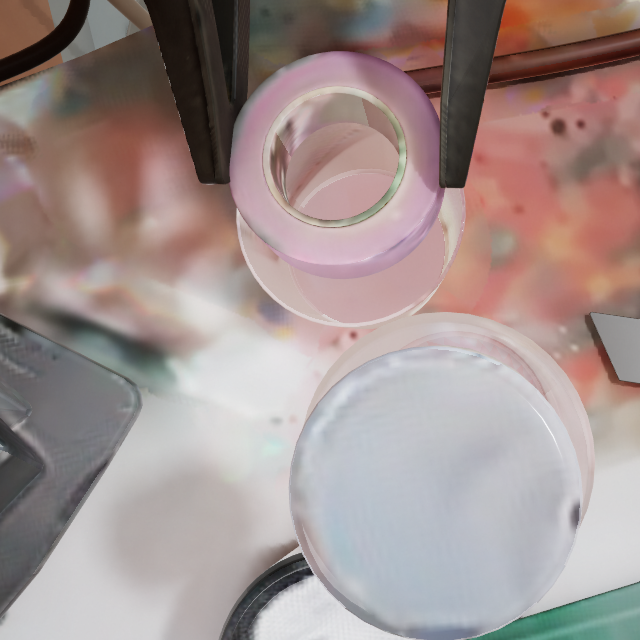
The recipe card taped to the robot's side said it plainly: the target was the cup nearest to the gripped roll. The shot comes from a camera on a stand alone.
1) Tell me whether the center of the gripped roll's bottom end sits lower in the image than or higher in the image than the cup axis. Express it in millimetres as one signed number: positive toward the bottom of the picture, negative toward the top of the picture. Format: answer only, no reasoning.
-1.8

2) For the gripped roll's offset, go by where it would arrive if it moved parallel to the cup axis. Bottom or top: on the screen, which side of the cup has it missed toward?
top

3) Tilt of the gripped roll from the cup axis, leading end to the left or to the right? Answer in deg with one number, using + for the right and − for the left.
+1

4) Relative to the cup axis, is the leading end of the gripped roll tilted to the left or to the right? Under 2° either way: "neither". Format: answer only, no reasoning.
neither
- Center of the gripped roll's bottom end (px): [344, 180]
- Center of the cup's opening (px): [348, 212]
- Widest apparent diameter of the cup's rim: 225 px
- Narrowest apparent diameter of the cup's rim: 217 px
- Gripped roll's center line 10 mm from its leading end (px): [338, 166]
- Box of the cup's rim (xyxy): [239, 104, 461, 323]
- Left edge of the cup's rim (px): [238, 215]
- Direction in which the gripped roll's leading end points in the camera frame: [0.15, 0.12, 0.98]

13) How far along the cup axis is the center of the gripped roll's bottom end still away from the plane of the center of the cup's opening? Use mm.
Hard to tell from nearly end-on: roughly 9 to 31 mm. A side view would settle it.
